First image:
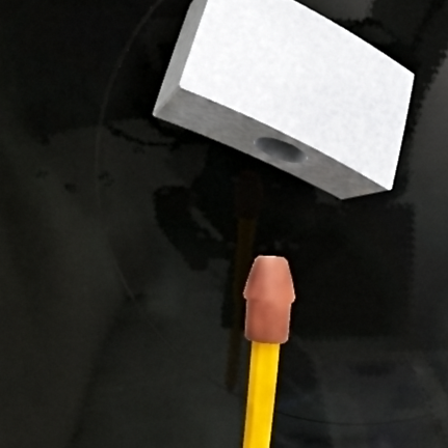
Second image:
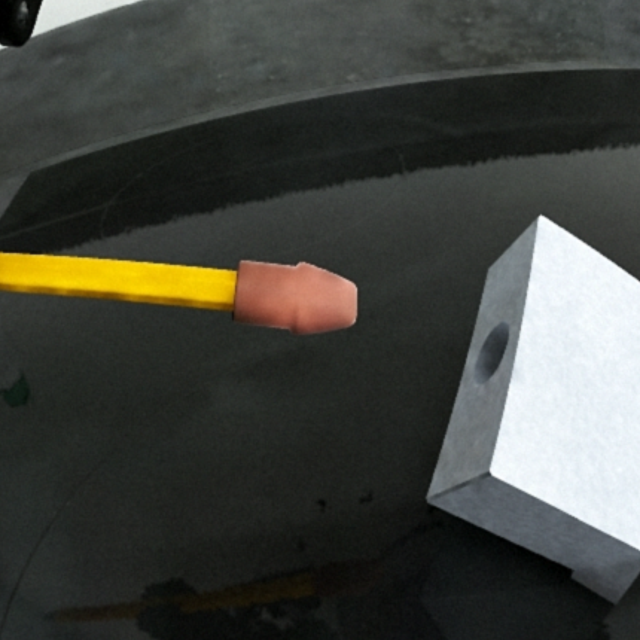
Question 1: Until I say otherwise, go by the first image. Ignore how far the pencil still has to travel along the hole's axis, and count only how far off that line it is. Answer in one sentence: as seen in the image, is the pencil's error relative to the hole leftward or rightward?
Its error is rightward.
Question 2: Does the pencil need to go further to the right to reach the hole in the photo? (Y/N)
N
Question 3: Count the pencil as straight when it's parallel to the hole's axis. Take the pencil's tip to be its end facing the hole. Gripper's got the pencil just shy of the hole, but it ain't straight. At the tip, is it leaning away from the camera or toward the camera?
Toward
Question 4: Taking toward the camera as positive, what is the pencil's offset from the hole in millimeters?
-2.0 mm
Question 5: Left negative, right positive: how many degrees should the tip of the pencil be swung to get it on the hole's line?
13°
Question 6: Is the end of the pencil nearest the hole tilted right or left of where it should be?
left
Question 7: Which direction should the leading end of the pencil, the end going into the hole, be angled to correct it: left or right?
right
